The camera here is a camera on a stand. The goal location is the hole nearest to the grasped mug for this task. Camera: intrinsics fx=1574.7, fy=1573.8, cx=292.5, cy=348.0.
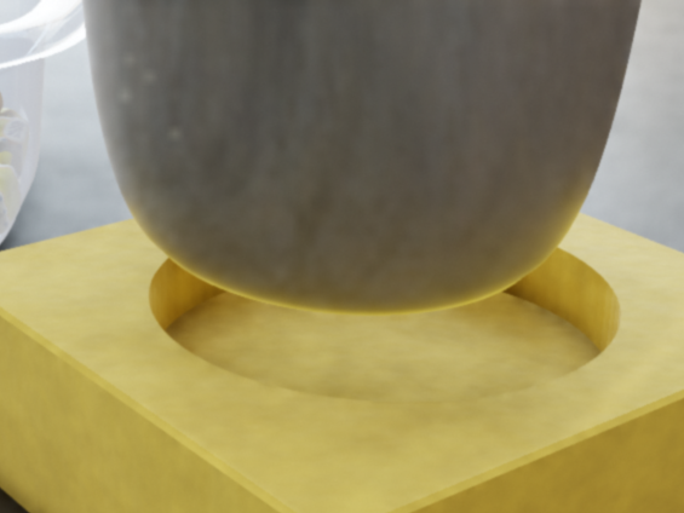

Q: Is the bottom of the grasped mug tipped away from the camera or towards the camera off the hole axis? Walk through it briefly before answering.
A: Bottom at [344, 230]
30 mm back along its center line: [356, 55]
If it were straight, that would be at [349, 52]
The difference has a component of 2.3 px towards the camera
At about 1.7 px/mm, that's 2.3 / 1.7 = 1.4 mm
Its rear end leans asin(1.4 / 30) = 3° that way, so its bottom points away from the camera
So: away
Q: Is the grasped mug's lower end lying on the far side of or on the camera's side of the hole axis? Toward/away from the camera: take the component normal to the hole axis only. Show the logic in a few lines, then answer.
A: Bottom at [344, 230], hole at [382, 292]
Gap along the axis ≈ 11.7 mm
Pushed straight in, it lands at [342, 294]
Its miss has a component of 3.7 px towards the camera
Scale that way ≈ 2.38 px/mm
Offset = 3.7 / 2.38 = 1.6 mm
So: camera's side
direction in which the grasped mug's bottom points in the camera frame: [-0.05, 0.88, 0.48]
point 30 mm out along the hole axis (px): [390, 122]
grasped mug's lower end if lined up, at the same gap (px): [385, 228]
